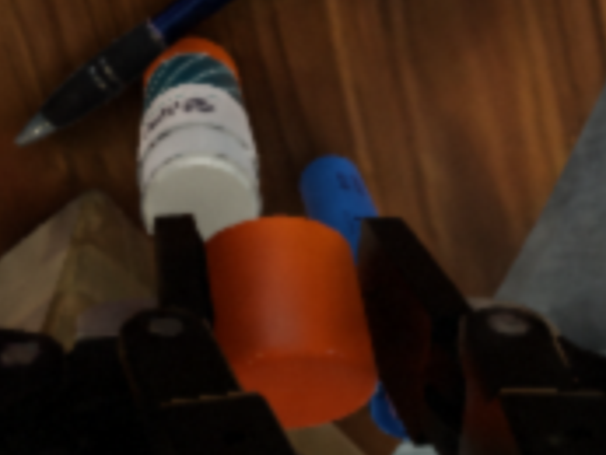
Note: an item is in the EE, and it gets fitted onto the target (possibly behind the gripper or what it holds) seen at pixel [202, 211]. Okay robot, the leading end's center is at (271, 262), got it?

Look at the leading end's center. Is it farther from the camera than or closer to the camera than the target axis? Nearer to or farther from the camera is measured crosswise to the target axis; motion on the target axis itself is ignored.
closer
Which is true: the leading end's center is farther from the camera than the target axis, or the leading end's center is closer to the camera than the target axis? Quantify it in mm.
closer, 1.3 mm
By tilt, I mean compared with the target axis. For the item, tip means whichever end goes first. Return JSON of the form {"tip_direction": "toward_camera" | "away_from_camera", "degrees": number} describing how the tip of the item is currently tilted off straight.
{"tip_direction": "toward_camera", "degrees": 30.0}
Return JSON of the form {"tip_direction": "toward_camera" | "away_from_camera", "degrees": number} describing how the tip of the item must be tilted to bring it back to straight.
{"tip_direction": "away_from_camera", "degrees": 30.0}
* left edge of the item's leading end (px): (191, 270)
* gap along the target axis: 29.2 mm
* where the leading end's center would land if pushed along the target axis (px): (259, 198)
